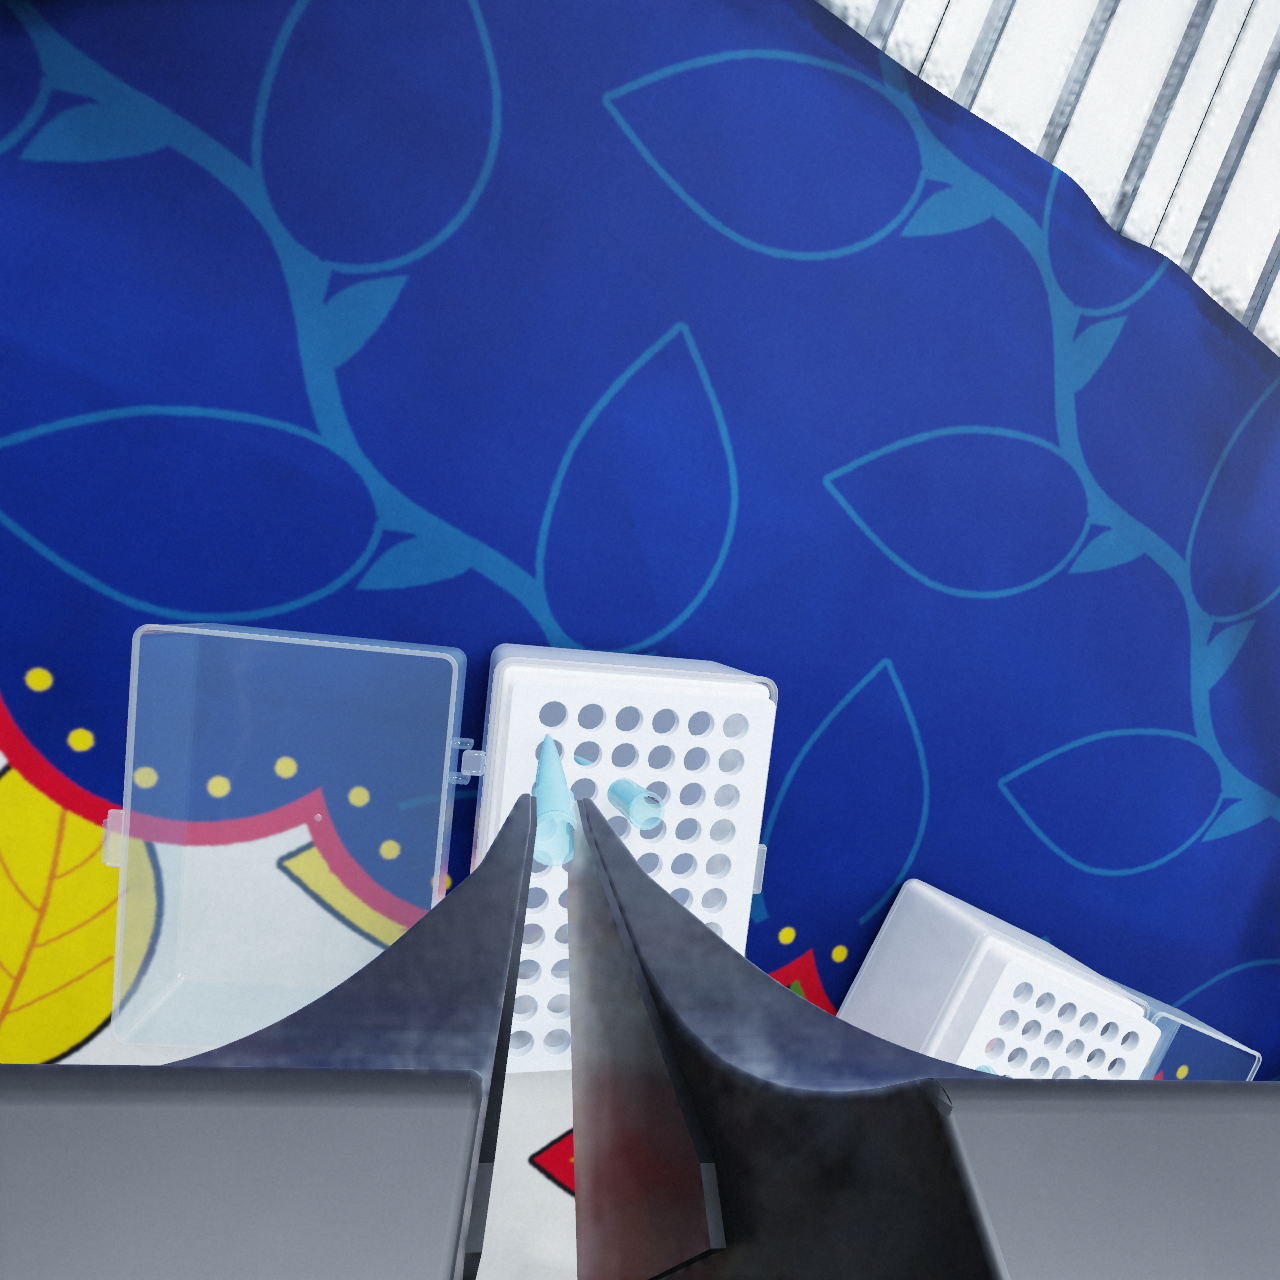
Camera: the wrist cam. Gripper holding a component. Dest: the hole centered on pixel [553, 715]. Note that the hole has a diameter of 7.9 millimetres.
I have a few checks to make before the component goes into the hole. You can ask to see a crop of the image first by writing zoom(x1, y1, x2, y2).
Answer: zoom(500, 680, 610, 790)
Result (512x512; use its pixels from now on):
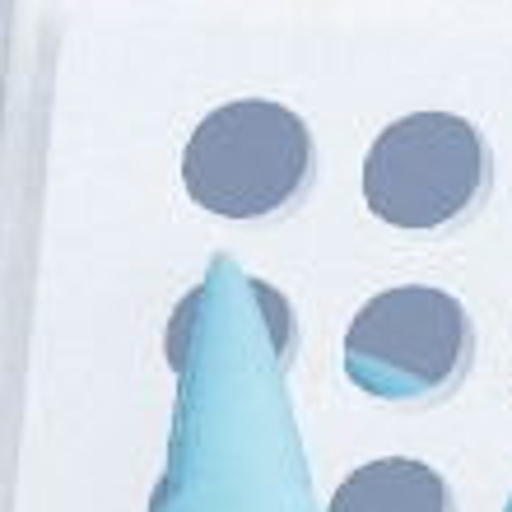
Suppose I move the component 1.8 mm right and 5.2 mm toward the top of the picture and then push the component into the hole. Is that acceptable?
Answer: Not yet. Swing the component's rear end 6° right, pivoting on its leading end. Then make that move, and slide it straight in.
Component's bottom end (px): [223, 261]
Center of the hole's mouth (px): [249, 167]
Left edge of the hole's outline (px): [181, 170]
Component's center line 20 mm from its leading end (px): [229, 358]
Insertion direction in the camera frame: [-0.24, -0.11, 0.97]
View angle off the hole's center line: 14°
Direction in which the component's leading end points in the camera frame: [-0.14, -0.12, 0.98]
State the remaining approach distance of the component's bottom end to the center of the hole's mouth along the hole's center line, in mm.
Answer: Hard to tell when looking along the axis: probably 0 to 18 mm. A look from the side would settle it.
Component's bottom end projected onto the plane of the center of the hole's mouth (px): [220, 255]
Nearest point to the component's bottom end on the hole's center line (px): [252, 172]
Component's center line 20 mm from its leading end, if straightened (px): [268, 351]
